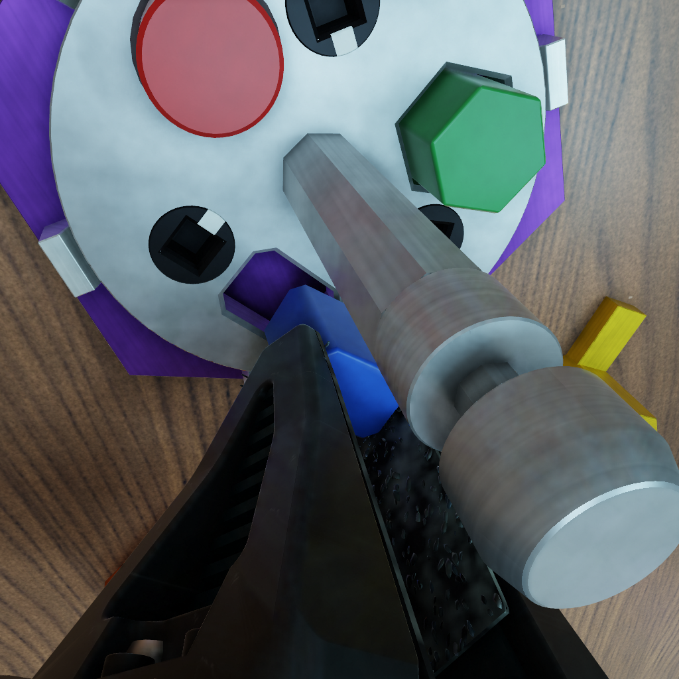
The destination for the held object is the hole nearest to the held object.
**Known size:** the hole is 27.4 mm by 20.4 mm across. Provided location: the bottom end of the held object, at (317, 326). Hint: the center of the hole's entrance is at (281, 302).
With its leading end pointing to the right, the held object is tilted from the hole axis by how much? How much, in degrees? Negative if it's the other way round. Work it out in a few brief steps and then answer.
Leading end at (317, 326)
30 mm back along its center line: (349, 392)
If it were straight, that would be at (347, 394)
The difference has a component of 2.9 px to the right
At about 4.43 px/mm, that's 2.9 / 4.43 = 0.7 mm
Its back end leans asin(0.7 / 30) = 1° that way, so its leading end points to the left
Answer: -1
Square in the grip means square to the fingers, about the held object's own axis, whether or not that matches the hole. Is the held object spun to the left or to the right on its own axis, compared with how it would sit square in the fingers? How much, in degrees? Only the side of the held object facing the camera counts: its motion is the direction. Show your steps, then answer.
Across its leading end, its midline runs from (299, 354) to (336, 298)
Square in the fingers, that would run from (295, 352) to (340, 300)
So it's rolled about 8° to the left
Answer: 8 degrees left
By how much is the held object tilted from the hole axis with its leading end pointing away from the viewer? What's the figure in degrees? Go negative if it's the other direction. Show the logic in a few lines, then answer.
Leading end at (317, 326)
30 mm back along its center line: (349, 392)
If it were straight, that would be at (347, 394)
The difference has a component of 1.6 px toward the viewer
At about 3.35 px/mm, that's 1.6 / 3.35 = 0.5 mm
Its back end leans asin(0.5 / 30) = 1° that way, so its leading end points away from the viewer
Answer: 1
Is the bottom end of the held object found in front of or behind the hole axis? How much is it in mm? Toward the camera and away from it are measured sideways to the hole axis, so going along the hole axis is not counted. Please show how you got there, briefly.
Leading end at (317, 326), hole at (281, 302)
Gap along the axis ≈ 3.1 mm
Pushed straight in, it lands at (314, 320)
Its miss has a component of 29.4 px away from the viewer
Scale that way ≈ 3.19 px/mm
Offset = 29.4 / 3.19 = 9.2 mm
Answer: 9.2 mm behind
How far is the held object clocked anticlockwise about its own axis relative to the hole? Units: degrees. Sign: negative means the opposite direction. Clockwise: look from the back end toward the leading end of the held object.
8
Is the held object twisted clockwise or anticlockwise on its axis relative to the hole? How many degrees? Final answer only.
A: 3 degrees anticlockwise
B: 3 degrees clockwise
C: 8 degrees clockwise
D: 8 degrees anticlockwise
D
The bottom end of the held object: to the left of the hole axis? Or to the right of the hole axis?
right
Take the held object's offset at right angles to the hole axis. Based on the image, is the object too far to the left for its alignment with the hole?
No
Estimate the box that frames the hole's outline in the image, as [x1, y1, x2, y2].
[221, 250, 338, 348]
